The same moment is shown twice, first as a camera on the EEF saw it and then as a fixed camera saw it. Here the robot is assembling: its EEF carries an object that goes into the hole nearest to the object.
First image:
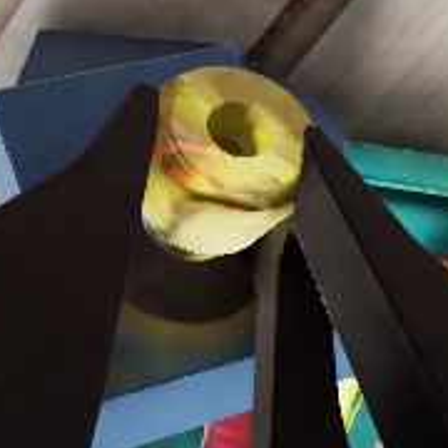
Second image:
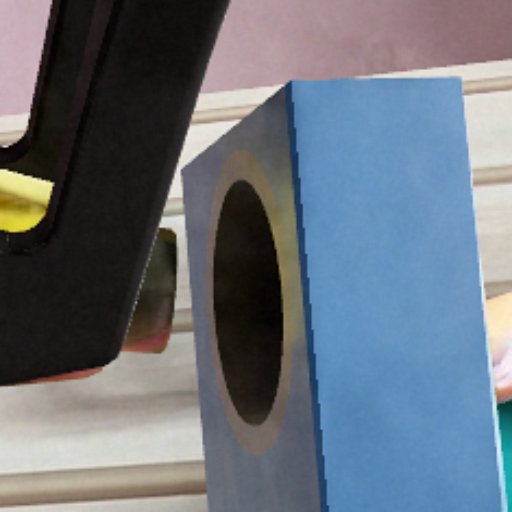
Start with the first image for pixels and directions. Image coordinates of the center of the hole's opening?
(184, 241)

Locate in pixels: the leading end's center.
(187, 218)

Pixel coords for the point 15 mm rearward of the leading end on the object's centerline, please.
(220, 162)

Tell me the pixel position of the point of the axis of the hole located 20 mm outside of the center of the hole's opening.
(205, 156)

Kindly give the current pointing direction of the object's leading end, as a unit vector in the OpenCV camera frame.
[-0.25, 0.67, 0.70]

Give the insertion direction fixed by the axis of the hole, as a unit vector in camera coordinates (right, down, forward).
[-0.11, 0.75, 0.65]

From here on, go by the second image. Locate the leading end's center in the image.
(169, 292)

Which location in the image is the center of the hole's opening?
(245, 304)

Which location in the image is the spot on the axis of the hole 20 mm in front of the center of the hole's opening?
(58, 315)

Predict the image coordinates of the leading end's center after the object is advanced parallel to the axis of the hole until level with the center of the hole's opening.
(247, 287)

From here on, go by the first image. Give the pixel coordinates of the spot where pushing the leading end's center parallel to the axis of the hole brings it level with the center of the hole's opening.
(179, 252)

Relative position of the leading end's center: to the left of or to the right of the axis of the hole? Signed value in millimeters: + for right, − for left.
-0.3

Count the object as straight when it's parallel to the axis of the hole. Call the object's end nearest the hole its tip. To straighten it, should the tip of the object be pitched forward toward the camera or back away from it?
The tip should be pitched forward toward the camera.

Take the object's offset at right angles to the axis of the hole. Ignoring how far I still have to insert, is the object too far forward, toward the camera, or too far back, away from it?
It's too far forward.

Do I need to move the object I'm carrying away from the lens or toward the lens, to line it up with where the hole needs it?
I need to move it away from the lens.

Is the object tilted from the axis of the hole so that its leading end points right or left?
Left

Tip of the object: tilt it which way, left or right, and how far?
9° to the right
